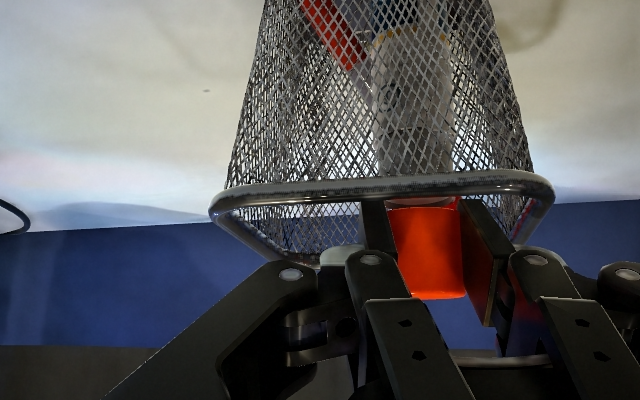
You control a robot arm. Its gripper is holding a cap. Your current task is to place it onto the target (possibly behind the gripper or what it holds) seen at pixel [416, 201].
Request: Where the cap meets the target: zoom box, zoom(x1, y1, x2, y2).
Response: zoom(330, 170, 480, 320)
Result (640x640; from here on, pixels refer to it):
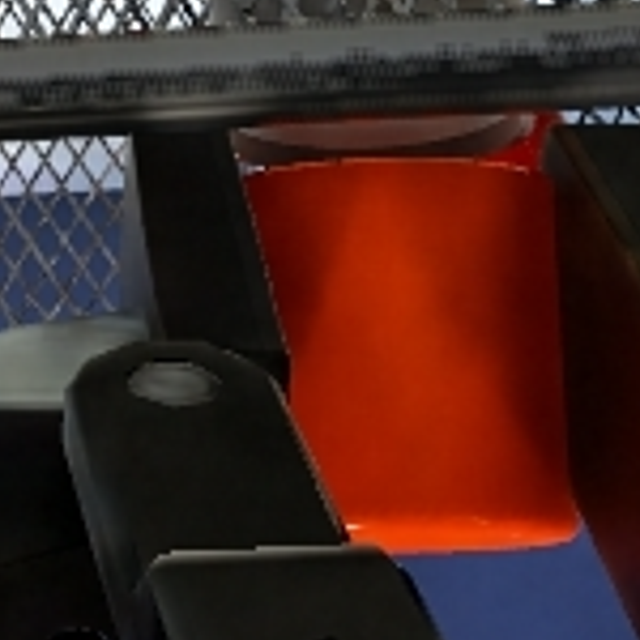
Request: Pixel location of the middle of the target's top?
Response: (369, 133)
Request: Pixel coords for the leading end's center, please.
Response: (371, 196)
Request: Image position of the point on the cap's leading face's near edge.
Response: (369, 157)
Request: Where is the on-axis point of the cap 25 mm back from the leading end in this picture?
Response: (387, 540)
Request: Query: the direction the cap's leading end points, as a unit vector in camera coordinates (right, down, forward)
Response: [0.00, -0.97, 0.23]
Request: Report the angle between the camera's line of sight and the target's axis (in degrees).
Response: 73.1 deg
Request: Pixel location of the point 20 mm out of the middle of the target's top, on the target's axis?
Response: (383, 402)
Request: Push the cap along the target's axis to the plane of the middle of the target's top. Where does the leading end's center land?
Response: (368, 140)
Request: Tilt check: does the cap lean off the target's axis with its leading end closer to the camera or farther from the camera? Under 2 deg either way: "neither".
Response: closer
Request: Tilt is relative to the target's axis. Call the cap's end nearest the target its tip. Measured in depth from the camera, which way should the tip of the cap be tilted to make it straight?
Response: Away from the camera
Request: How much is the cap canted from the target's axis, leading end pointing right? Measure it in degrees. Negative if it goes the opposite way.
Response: 0.1
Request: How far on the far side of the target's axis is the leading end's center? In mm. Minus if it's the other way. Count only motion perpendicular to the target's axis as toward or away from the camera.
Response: 1.7
